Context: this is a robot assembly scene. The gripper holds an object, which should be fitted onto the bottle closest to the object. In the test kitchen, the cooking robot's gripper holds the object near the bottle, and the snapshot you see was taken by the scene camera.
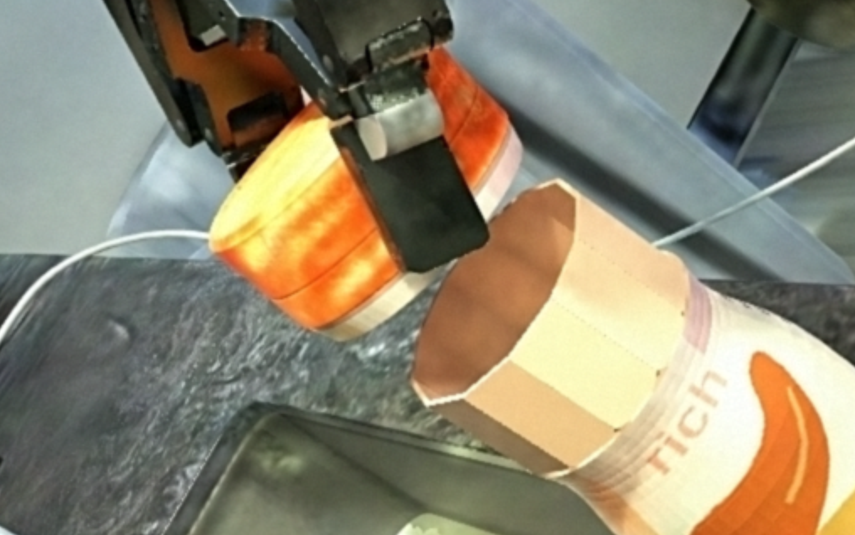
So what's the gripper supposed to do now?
Swing the object's tail end 9° toward the bottom of the picture and 6° to the near side, pivoting on its leading end. Shift the object 1 mm toward the bottom of the picture and 7 mm to the near side. Then push it straight on.

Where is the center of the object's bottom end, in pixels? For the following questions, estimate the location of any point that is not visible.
(425, 237)

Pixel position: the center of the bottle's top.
(493, 289)

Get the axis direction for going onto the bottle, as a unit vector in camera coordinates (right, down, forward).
[0.74, 0.54, 0.40]

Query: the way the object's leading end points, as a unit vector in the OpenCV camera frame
[0.68, 0.67, 0.29]

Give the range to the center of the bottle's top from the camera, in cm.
46.7 cm

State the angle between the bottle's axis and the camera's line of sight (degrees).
67

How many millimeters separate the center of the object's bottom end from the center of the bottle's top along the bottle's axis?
20 mm

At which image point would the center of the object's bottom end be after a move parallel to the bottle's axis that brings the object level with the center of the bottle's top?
(488, 279)
